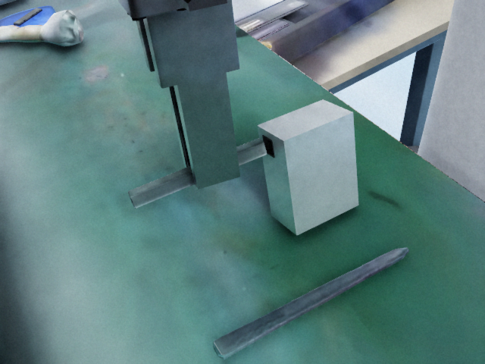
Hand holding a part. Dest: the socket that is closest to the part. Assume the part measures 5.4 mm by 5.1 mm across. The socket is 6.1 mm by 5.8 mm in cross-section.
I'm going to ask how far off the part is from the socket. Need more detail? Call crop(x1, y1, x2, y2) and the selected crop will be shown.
crop(210, 90, 310, 190)
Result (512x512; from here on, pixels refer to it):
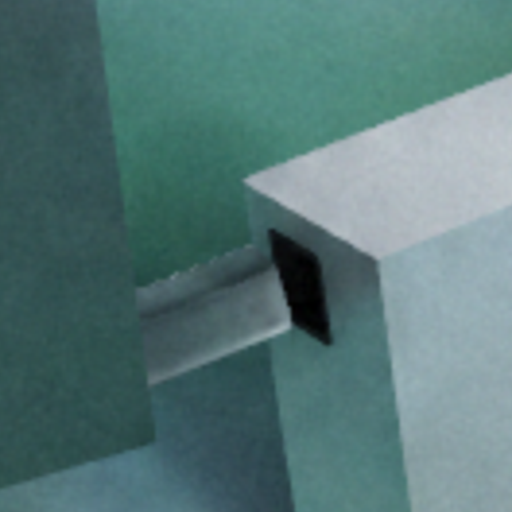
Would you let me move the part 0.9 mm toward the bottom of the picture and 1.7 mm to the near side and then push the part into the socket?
No. Tilt the part's back end 12 deg to the near side, pivoting on its leading end. Then make that move, and guide it straight in.
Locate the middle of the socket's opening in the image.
x=300, y=287
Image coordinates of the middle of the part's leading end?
x=274, y=285
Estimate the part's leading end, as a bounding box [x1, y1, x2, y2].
[252, 240, 295, 330]
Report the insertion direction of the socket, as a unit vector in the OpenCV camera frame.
[0.86, -0.37, 0.36]
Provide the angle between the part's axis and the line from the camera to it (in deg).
78 deg
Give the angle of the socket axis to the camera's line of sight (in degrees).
65 deg
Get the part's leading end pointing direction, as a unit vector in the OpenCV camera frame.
[0.91, -0.38, 0.16]
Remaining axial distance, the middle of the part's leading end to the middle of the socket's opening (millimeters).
1.1 mm
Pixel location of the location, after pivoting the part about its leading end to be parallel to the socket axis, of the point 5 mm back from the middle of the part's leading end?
x=215, y=309
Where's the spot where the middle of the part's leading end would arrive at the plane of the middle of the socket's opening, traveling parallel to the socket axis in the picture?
x=286, y=280
